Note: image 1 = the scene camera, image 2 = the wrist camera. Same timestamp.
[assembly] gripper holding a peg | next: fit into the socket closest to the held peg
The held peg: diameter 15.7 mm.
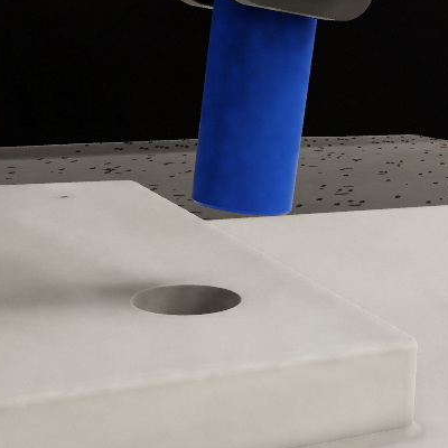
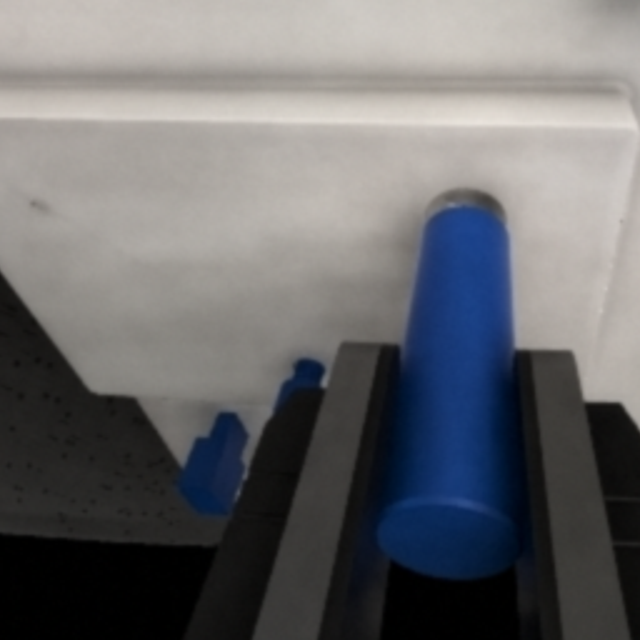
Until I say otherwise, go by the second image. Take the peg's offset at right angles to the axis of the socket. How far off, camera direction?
9 mm too close to the camera.
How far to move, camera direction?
9 mm away from the camera.
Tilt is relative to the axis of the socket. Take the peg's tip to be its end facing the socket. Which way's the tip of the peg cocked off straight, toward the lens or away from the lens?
Away
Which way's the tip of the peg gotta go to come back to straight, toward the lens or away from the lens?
Toward
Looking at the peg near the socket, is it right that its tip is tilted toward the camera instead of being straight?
No
